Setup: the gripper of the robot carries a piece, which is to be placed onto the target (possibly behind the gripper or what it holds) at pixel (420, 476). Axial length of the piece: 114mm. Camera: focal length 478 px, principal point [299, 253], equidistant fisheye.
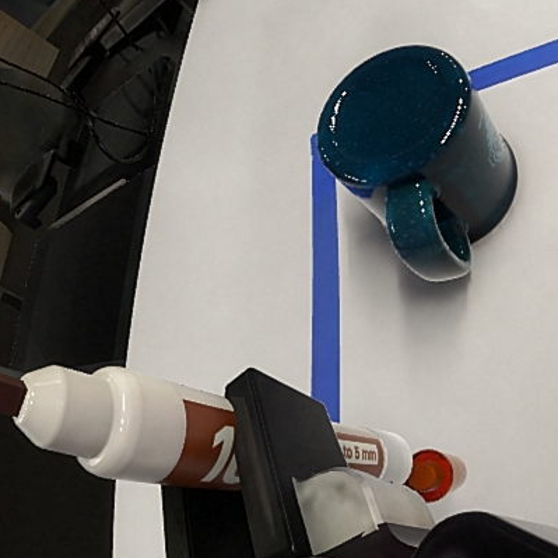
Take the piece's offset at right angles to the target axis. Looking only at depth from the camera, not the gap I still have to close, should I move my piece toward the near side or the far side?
Toward the near side.

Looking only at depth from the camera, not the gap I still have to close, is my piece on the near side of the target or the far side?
It's on the far side.

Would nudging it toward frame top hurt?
Yes

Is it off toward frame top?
Yes

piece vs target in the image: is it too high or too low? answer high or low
high

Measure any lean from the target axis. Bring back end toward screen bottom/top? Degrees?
Toward screen bottom, 2°

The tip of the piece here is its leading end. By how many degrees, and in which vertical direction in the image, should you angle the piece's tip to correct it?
2° up

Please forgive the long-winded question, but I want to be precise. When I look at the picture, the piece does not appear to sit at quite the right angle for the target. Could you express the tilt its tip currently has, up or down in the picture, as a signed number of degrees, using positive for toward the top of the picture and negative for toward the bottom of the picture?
-2°
